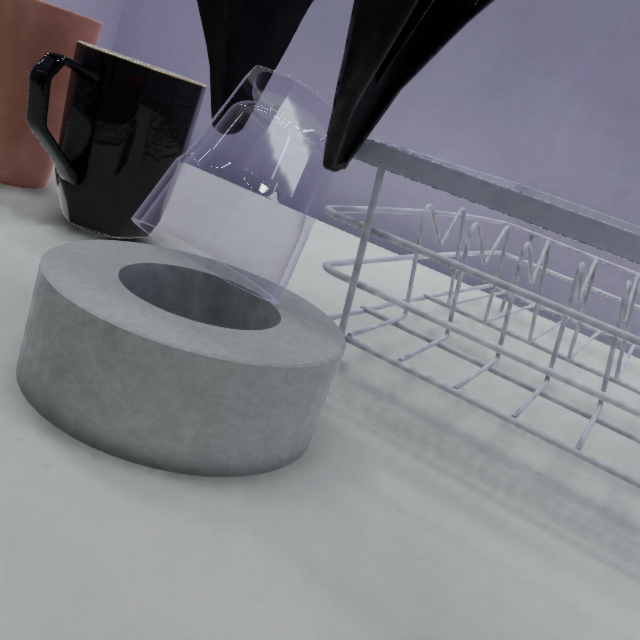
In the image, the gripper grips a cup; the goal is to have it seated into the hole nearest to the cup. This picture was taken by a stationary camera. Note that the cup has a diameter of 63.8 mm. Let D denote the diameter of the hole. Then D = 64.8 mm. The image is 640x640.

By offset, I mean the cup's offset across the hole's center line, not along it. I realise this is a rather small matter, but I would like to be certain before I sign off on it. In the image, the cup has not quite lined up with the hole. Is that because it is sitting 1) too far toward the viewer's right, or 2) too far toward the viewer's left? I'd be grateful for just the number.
2
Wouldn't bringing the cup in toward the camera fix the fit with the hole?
No
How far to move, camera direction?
2.3 mm away from the camera.
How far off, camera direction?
2.3 mm too close to the camera.
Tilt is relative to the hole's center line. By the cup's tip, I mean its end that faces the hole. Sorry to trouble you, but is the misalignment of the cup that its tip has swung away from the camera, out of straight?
No
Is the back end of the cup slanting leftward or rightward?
It slants rightward.
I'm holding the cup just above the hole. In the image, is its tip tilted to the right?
No
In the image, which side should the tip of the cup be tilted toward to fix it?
Right
